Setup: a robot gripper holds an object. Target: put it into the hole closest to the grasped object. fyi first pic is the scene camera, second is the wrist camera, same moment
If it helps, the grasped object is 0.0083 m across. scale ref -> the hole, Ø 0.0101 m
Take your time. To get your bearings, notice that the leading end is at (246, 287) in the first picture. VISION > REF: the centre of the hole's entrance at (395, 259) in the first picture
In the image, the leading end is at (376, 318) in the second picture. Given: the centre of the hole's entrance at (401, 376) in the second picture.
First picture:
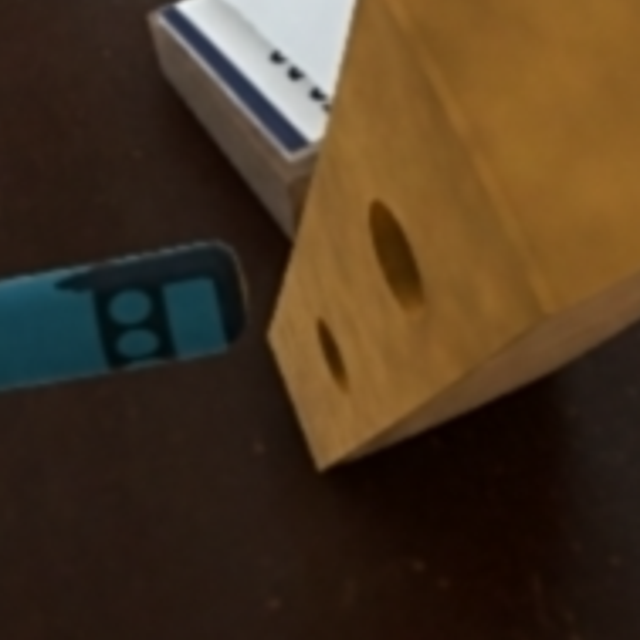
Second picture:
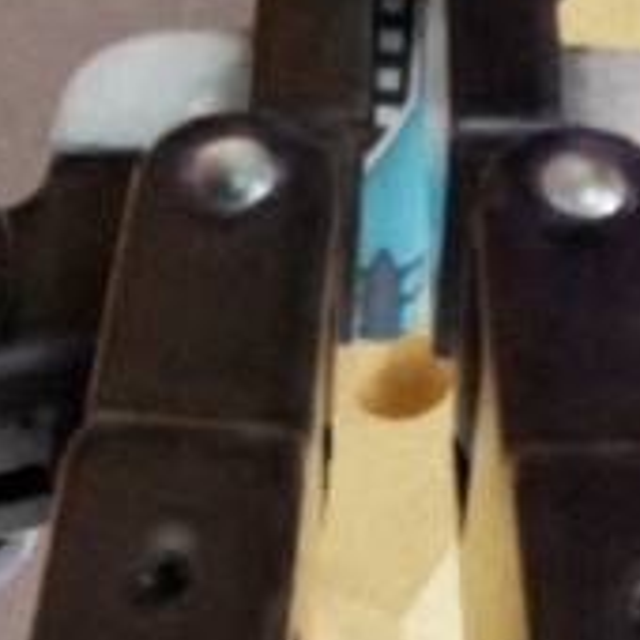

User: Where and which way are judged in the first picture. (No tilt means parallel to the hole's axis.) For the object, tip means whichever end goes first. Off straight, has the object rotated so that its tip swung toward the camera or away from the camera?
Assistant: Toward the camera

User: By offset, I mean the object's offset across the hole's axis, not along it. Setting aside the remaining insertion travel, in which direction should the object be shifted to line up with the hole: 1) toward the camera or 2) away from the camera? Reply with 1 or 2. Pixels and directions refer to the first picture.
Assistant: 2

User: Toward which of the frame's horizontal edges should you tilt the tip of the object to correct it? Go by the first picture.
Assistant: Toward the top edge

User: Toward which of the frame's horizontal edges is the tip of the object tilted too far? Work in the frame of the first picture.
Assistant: Toward the bottom edge

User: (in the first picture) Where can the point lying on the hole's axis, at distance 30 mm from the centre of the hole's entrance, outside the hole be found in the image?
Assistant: (30, 391)

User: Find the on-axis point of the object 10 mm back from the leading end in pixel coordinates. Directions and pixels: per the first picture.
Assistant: (114, 313)

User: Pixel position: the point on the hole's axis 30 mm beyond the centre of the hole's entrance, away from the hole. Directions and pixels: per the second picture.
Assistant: (349, 144)

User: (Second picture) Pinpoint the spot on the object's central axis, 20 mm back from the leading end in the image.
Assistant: (385, 158)

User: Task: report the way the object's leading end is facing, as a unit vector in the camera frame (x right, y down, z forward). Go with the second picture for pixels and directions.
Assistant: [-0.01, 0.72, 0.69]

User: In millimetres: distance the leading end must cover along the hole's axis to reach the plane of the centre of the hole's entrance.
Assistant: 12.2 mm

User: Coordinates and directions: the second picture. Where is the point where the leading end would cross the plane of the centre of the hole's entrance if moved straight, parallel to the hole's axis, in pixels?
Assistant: (396, 407)

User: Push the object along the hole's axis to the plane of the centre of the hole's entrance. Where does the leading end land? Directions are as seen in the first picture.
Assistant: (395, 230)

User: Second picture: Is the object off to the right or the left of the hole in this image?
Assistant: The left
